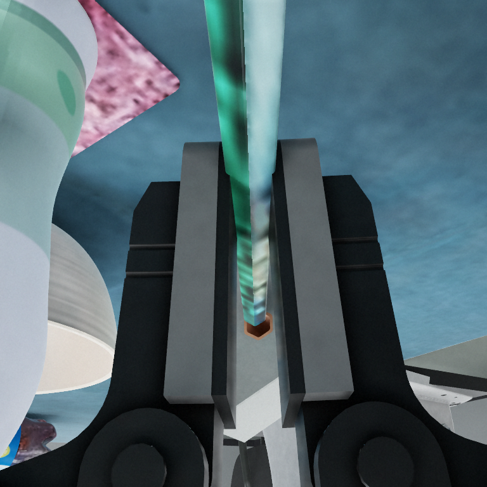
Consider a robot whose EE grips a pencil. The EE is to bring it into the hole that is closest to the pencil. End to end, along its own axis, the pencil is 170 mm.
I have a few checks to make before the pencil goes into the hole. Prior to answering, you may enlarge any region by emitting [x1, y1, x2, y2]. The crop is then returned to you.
[200, 270, 300, 370]
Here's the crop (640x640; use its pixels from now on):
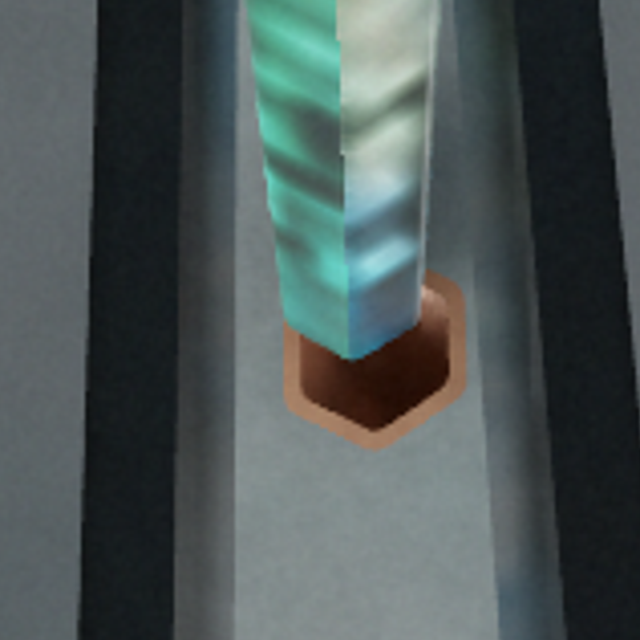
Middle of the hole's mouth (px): [373, 347]
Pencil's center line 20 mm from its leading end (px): [348, 180]
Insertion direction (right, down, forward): [0.28, 0.46, 0.84]
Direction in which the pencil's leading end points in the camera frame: [0.03, 0.37, 0.93]
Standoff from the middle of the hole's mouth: 3.4 mm
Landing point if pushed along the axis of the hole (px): [369, 308]
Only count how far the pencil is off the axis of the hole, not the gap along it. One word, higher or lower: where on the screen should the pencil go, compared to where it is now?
lower
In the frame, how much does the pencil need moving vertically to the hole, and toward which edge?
2.0 mm, toward the bottom edge
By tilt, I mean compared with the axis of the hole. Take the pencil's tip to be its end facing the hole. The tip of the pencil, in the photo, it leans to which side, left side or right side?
left
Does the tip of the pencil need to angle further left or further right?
Further right
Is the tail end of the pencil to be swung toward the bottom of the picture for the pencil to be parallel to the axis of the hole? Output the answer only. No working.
No
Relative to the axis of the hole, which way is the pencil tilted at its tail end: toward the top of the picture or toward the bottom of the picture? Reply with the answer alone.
Down
